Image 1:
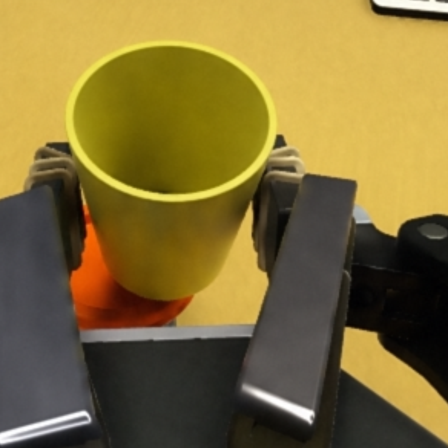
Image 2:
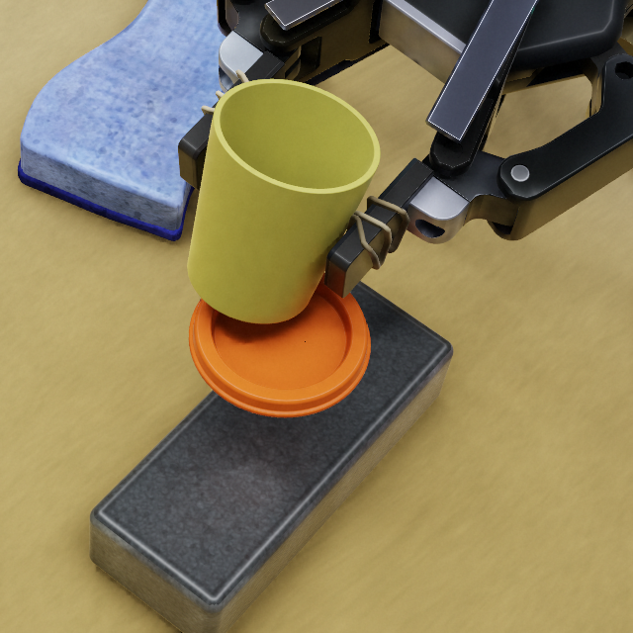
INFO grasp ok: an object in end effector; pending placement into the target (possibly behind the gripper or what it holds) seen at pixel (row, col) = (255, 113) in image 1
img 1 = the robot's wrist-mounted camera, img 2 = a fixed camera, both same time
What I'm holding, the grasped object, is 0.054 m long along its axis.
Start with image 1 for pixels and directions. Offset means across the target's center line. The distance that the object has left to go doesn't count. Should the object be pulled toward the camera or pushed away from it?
pushed
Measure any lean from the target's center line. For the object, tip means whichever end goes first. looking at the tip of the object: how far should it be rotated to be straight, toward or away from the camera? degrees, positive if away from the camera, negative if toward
-13°
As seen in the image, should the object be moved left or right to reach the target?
Left
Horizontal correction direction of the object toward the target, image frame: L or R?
L
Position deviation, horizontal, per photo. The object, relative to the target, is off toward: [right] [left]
Right
